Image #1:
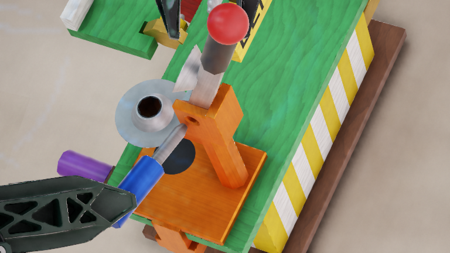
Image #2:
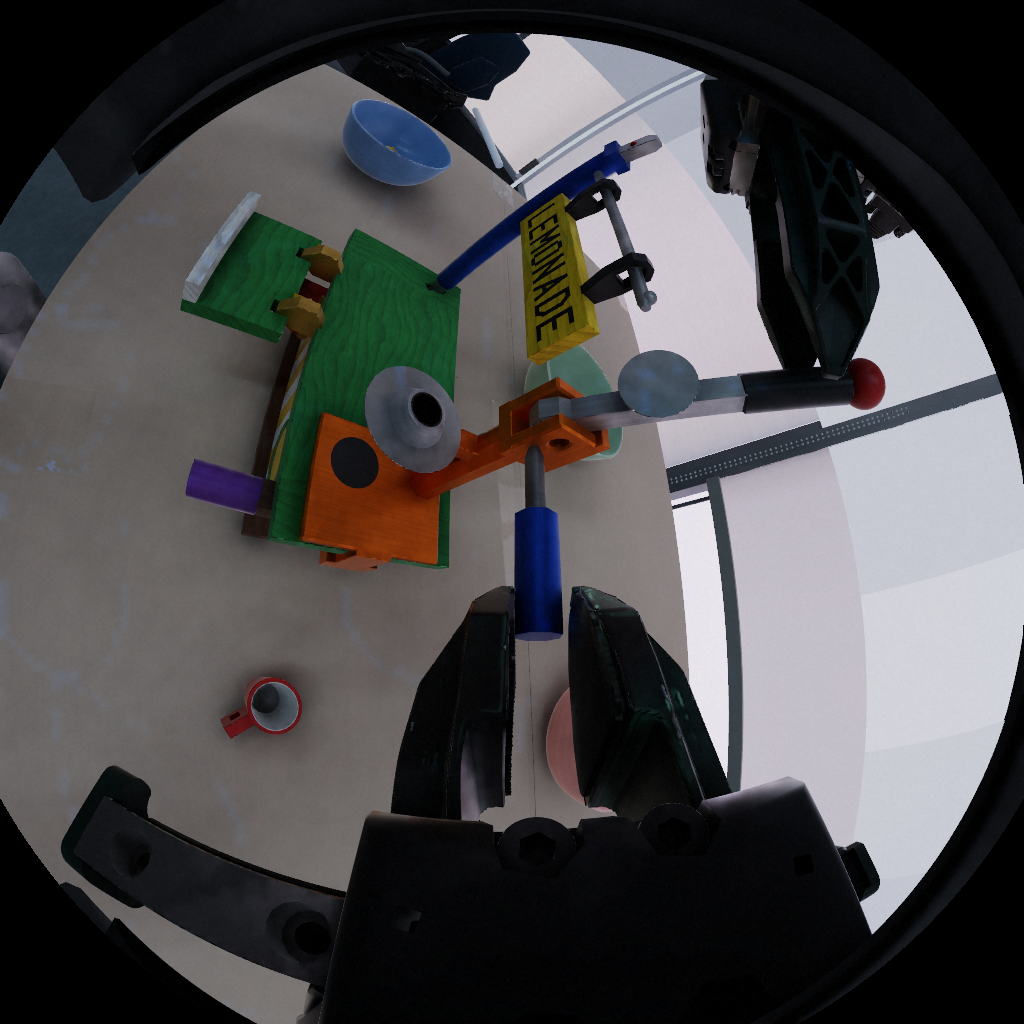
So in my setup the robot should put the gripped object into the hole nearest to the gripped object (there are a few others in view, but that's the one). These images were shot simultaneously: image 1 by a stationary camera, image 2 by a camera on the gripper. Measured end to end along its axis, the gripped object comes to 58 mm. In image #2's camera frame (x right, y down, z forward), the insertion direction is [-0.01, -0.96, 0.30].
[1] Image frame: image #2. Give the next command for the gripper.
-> Swing the gripped object's back end 12° away from the camera, pivoting on its leading end. Shift the gripped object 8 mm right. Then guide it straight in.

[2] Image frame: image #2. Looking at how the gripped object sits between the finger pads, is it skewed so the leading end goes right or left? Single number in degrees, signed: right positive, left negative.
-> 0
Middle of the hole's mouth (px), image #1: [191, 120]
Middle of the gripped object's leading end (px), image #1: [184, 125]
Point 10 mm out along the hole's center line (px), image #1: [182, 139]
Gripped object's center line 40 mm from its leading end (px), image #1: [133, 189]
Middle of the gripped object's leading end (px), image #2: [534, 448]
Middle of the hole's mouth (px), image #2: [559, 444]
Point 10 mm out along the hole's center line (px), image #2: [561, 473]
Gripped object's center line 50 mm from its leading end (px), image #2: [537, 605]
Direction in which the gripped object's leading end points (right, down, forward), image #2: [0.01, -0.88, 0.48]
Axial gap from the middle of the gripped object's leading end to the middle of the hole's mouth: 1 mm
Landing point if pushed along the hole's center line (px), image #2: [533, 445]
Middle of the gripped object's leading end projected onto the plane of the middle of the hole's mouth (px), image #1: [185, 123]

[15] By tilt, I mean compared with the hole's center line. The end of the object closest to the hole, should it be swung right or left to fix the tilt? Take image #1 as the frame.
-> It should be swung left.

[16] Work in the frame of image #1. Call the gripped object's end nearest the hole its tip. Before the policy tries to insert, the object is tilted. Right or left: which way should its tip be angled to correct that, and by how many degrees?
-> Left, 11 degrees

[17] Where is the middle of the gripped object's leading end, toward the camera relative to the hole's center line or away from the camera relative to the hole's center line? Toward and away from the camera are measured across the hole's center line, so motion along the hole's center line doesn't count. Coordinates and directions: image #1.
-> Away

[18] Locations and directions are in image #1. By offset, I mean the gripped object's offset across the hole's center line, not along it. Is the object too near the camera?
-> No
